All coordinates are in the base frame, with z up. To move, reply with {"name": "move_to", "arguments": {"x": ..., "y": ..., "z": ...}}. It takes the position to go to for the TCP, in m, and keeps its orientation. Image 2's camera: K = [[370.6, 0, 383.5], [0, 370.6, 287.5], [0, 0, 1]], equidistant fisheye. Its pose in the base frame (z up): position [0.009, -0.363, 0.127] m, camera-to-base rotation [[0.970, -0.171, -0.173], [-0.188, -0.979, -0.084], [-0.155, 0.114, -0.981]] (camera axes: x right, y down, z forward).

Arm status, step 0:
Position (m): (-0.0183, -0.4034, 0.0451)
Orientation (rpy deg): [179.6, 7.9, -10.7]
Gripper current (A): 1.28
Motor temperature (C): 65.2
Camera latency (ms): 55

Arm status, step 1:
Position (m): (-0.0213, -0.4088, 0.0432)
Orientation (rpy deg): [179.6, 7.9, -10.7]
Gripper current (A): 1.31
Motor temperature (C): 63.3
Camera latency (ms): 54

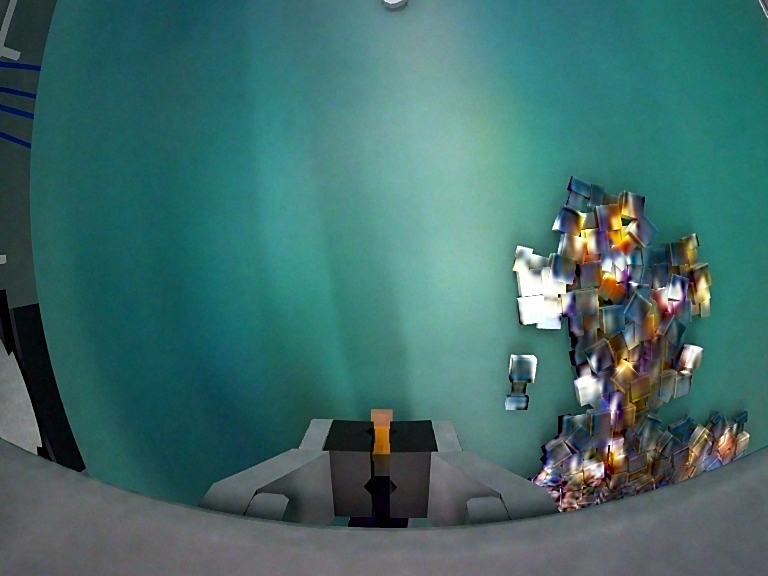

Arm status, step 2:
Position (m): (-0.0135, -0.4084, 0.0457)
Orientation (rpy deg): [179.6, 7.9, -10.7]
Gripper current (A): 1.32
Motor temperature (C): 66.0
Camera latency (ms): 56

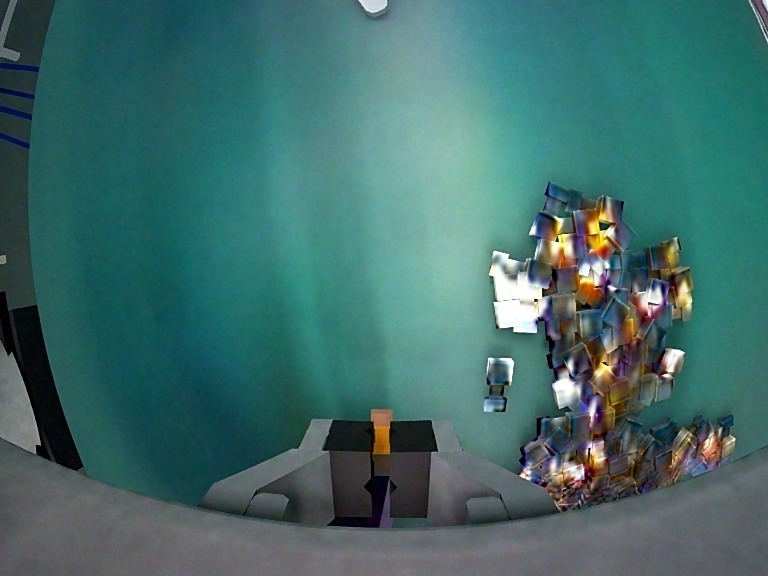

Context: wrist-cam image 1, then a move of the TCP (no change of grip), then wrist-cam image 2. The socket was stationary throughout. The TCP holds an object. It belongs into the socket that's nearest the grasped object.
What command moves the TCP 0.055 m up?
{"name": "move_to", "arguments": {"x": -0.0135, "y": -0.4084, "z": 0.1007}}
